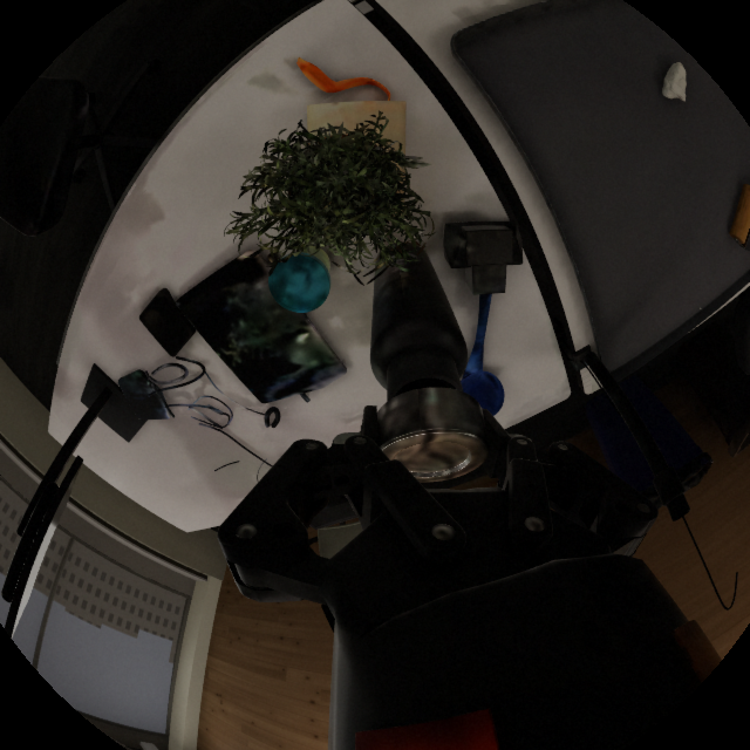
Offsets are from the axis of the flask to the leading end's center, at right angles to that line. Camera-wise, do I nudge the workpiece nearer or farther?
farther
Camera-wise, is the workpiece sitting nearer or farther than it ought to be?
nearer
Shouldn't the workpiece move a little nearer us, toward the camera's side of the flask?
No
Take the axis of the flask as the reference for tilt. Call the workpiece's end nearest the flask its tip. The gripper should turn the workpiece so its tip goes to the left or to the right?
So the tip goes to the left.
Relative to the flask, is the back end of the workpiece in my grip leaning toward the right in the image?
No
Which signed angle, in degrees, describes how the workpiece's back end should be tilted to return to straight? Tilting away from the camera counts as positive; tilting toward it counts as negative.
-9°
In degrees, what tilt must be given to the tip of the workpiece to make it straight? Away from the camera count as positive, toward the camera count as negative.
+9°
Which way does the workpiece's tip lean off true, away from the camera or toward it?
Toward
